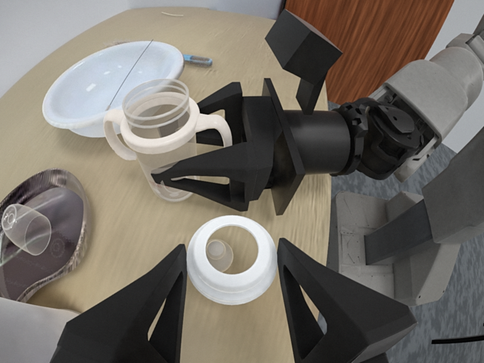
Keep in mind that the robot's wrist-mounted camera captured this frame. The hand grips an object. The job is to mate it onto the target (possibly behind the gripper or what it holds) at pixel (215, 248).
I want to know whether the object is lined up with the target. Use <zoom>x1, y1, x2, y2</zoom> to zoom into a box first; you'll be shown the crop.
<zoom>150, 200, 290, 340</zoom>
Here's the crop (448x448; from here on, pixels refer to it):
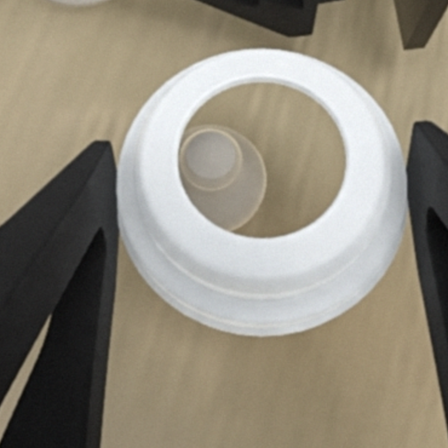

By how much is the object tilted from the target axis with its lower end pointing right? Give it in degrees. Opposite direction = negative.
4

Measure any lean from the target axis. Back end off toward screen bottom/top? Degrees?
Toward screen top, 4°

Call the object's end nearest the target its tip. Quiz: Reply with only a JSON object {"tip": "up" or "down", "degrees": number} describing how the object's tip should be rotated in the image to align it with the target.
{"tip": "up", "degrees": 4}

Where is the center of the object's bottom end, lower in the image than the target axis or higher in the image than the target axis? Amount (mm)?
Lower, 8.7 mm

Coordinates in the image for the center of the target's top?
[210, 153]

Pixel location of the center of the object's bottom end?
[261, 193]

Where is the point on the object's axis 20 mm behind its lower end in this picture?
[262, 161]

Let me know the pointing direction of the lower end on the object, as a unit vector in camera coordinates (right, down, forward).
[-0.05, 0.58, 0.81]

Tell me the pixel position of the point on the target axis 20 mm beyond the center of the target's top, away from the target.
[210, 126]

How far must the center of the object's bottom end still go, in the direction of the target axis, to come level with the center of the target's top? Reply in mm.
Hard to tell when looking along the axis: roughly 0 to 10 mm. A side view would settle it.

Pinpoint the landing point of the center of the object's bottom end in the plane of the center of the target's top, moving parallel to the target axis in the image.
[258, 200]

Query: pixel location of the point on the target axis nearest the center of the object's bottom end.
[210, 144]
